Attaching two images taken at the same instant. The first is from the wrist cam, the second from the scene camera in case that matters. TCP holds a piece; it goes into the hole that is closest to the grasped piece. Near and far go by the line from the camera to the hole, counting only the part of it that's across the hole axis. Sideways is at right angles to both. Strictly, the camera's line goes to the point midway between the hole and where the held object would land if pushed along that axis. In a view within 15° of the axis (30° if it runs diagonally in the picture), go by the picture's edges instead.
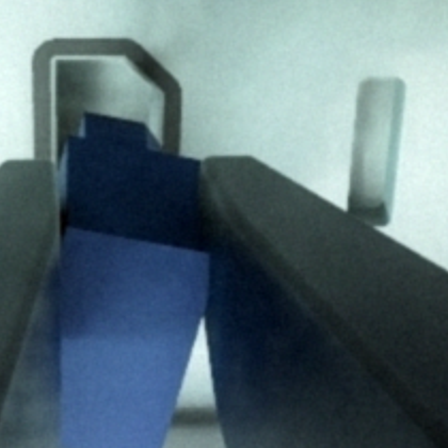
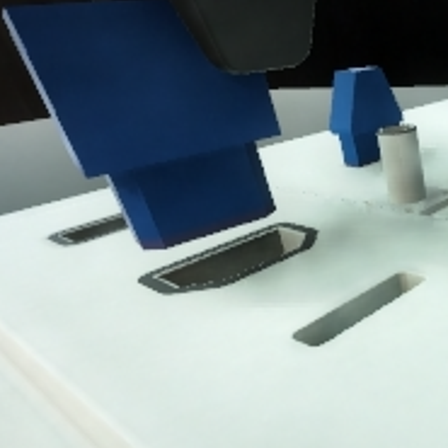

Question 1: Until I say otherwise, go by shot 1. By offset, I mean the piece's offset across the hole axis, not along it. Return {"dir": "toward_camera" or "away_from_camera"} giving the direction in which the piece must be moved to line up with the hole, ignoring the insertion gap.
{"dir": "toward_camera"}

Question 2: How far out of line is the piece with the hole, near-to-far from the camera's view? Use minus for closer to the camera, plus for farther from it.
+2.6 mm

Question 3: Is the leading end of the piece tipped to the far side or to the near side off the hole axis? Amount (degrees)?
1° to the near side

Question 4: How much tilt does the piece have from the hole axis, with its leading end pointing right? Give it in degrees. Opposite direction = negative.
1

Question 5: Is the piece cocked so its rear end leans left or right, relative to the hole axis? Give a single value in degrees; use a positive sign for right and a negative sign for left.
-1

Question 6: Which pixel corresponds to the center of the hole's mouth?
(106, 145)

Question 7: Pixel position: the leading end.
(106, 194)

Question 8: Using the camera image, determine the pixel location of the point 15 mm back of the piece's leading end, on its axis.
(110, 276)

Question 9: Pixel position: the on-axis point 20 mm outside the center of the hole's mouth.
(114, 245)

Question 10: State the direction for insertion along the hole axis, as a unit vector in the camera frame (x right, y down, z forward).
[0.03, -0.41, 0.91]

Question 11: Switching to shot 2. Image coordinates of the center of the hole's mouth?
(241, 255)

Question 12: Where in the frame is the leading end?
(210, 225)

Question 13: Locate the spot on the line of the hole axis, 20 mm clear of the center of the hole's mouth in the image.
(192, 109)

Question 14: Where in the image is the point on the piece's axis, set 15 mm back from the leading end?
(166, 109)

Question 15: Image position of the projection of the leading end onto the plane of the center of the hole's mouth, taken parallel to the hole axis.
(223, 262)

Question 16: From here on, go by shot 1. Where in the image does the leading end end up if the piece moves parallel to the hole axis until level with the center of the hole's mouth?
(104, 168)
